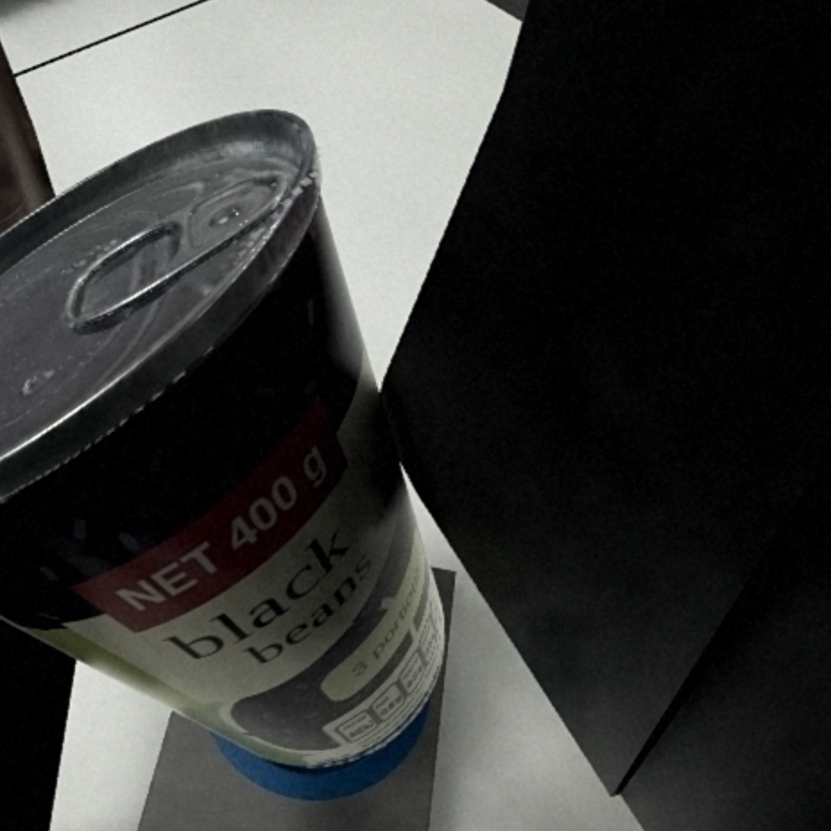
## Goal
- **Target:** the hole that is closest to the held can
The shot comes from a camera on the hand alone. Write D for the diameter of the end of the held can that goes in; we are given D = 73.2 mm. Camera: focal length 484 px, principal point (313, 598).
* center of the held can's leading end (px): (321, 643)
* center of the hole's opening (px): (316, 675)
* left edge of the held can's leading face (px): (217, 662)
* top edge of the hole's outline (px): (316, 587)
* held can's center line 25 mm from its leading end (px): (289, 603)
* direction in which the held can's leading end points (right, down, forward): [0.35, 0.49, 0.79]
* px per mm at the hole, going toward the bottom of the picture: 2.5

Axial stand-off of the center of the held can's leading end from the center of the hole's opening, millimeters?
Unclear from nearly end-on: about 43 to 64 mm. A look from the side would help.
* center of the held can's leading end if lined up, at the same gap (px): (325, 644)
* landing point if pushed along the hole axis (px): (313, 675)

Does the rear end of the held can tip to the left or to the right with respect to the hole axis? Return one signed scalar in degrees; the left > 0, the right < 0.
23

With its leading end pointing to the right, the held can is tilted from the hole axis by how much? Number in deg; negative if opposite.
23

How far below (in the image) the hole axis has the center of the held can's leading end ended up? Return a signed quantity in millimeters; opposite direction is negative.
-0.2

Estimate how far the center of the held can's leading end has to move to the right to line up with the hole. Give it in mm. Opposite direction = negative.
1.1

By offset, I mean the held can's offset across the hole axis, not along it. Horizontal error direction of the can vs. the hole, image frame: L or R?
L

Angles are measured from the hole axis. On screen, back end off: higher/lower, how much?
Higher, 12°

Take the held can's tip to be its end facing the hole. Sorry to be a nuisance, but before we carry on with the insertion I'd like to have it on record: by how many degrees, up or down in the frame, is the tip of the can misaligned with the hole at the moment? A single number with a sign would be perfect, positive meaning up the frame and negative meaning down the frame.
-12°
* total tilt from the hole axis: 27°
